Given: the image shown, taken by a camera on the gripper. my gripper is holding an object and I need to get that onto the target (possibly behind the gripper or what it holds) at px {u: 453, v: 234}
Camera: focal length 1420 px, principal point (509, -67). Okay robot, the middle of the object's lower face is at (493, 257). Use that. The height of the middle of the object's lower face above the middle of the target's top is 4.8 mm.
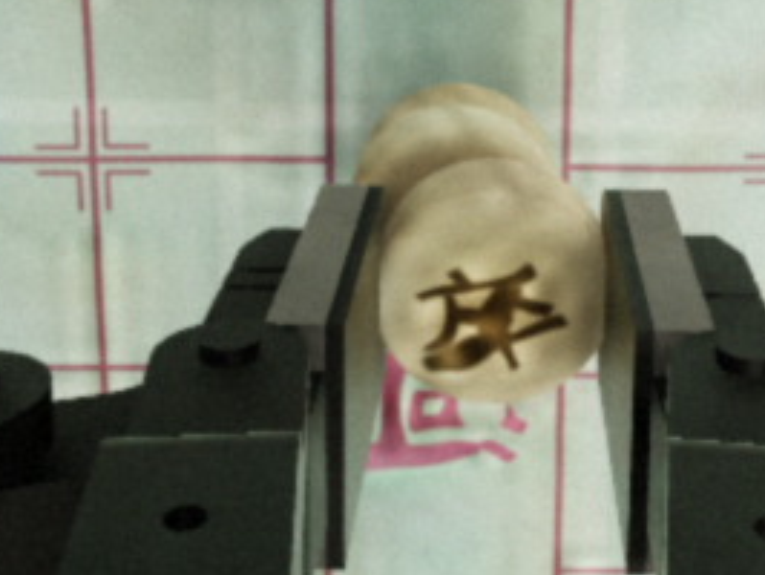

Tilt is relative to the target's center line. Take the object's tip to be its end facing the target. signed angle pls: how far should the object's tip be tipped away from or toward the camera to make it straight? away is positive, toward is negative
+5.2°
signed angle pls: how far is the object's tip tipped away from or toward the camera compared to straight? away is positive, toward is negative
-5.2°
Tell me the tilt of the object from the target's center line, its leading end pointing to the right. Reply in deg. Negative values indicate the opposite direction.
+0.4
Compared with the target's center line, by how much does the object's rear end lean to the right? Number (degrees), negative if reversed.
-0.4
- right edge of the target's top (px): (564, 238)
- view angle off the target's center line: 23.5°
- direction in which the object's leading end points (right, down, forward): [0.00, -0.29, 0.96]
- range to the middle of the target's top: 16.4 cm
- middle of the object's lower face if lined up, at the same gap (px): (452, 252)
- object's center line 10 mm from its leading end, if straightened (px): (493, 298)
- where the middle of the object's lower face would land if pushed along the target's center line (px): (493, 239)
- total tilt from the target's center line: 5.2°
